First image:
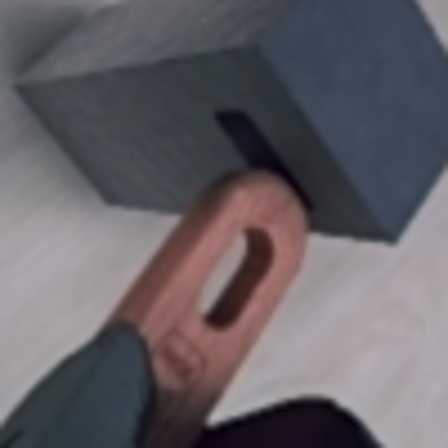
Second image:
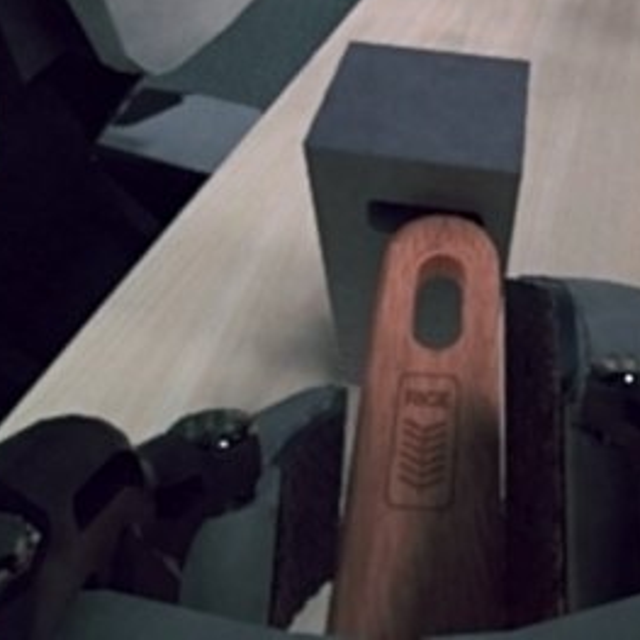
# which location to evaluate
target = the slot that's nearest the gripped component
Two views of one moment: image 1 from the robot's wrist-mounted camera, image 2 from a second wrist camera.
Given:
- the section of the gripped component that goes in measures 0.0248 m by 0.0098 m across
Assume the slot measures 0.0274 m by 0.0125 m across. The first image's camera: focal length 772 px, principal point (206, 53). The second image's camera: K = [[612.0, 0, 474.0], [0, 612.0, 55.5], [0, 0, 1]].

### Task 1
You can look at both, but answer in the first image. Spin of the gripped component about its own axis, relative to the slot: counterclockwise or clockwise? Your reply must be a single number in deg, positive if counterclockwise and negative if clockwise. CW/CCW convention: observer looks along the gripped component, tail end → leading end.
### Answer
0
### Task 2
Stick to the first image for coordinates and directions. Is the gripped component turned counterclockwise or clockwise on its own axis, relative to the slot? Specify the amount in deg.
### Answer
0°
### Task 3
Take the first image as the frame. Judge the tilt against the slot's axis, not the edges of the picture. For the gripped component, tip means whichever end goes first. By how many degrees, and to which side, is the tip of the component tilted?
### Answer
4° to the left
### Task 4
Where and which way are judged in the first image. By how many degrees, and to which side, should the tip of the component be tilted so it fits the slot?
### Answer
4° to the right
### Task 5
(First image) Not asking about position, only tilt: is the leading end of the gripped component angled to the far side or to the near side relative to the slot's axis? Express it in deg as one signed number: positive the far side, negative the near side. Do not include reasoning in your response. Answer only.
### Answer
-4
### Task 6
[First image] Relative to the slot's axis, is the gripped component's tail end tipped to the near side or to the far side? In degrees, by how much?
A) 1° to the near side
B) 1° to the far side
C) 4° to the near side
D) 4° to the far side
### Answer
D
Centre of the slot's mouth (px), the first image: (263, 161)
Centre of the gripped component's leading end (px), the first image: (280, 186)
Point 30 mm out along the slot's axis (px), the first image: (168, 275)
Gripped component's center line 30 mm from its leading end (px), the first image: (193, 313)
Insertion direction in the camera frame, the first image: [0.61, -0.62, 0.50]
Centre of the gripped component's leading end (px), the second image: (444, 224)
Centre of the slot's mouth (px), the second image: (424, 222)
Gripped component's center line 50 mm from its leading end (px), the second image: (425, 482)
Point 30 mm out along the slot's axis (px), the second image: (397, 349)
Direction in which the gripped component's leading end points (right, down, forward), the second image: [0.02, -0.64, 0.77]
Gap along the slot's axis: 1.9 mm
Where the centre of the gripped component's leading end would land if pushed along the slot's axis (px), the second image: (445, 217)
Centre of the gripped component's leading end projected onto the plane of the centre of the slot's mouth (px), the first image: (285, 180)
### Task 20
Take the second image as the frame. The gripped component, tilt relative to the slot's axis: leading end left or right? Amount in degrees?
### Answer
Left, 5°
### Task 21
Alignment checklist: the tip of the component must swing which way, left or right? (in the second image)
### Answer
right
